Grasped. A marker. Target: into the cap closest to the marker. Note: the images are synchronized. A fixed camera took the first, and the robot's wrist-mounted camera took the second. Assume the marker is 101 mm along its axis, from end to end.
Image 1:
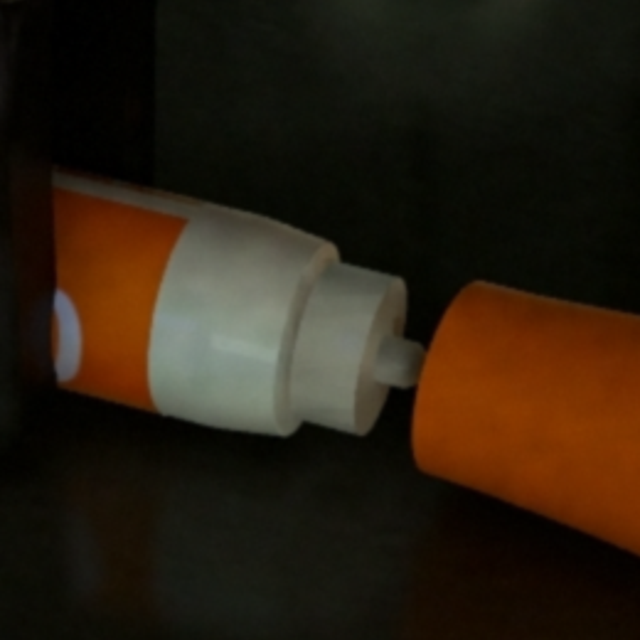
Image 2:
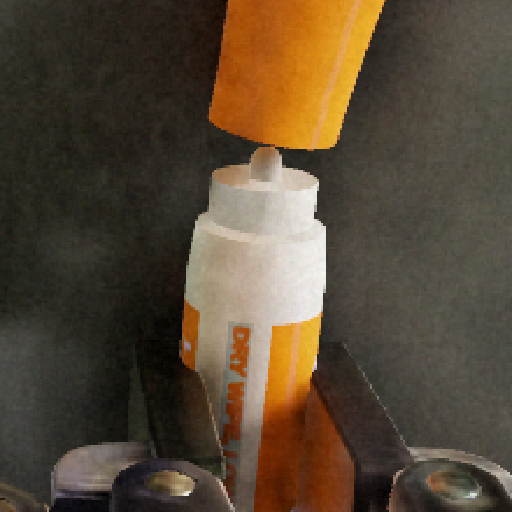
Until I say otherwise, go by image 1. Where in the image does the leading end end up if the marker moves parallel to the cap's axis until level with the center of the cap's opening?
[454, 377]
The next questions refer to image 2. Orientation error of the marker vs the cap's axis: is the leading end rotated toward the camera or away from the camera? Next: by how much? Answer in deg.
1 degree away
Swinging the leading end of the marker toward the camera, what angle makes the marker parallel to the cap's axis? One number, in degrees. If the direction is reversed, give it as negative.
1
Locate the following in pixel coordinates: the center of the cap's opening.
[272, 128]
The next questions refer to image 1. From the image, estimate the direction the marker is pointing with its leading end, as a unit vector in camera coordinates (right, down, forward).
[0.95, 0.27, -0.19]
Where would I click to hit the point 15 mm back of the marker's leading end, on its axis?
[248, 324]
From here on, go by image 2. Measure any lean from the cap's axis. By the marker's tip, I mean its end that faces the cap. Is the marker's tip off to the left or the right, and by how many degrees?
The left, 8°
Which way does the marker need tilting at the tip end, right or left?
Right
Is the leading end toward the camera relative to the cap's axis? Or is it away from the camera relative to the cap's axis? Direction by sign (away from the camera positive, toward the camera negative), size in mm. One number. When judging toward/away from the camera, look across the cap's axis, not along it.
0
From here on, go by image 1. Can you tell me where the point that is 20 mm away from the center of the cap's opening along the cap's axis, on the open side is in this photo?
[228, 312]
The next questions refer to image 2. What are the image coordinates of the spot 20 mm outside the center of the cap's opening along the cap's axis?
[235, 279]
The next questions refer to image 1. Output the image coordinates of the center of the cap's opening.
[454, 377]
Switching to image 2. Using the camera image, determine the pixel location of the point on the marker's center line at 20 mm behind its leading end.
[252, 299]
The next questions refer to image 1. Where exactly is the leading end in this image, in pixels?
[428, 369]
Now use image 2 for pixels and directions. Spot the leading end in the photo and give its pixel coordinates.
[267, 146]
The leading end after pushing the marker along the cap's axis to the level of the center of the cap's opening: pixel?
[272, 128]
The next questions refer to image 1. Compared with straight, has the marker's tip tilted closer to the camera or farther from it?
Farther from the camera.
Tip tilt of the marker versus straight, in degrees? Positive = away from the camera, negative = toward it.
+8°
